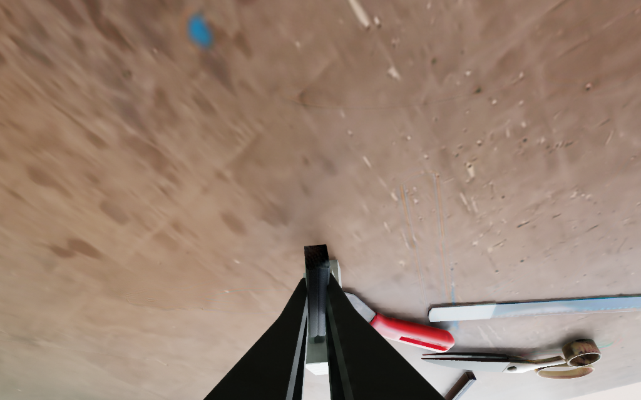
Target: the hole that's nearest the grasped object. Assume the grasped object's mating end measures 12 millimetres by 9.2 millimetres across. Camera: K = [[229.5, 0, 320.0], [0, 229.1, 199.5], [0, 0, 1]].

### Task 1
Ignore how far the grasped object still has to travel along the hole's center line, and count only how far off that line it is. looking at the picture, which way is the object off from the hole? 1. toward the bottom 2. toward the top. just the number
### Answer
1
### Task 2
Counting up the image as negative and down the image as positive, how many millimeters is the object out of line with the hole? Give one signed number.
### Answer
+2 mm
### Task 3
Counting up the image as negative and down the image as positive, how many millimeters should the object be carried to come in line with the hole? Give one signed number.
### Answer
-2 mm
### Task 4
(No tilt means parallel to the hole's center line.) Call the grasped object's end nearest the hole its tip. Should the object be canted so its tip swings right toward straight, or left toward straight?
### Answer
Right
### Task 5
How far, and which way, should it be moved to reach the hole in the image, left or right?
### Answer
4 mm left
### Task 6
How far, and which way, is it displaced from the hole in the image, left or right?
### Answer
4 mm right
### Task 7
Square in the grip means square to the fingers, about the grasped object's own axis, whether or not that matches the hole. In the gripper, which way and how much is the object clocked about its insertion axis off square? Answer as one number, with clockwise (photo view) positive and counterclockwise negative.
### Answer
-6°
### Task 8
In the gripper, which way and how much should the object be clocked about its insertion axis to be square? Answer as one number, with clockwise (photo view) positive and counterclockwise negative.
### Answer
6°
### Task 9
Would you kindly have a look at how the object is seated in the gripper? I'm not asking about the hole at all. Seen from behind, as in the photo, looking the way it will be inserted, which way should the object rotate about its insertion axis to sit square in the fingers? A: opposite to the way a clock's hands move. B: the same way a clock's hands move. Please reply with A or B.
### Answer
B
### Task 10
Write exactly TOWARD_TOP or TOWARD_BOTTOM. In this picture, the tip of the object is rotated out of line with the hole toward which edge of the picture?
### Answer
TOWARD_BOTTOM
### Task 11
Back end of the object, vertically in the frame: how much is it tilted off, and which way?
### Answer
7°, up
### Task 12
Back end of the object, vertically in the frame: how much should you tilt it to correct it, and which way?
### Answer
7°, down
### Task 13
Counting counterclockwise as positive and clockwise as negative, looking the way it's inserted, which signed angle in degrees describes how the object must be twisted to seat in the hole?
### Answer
-5°
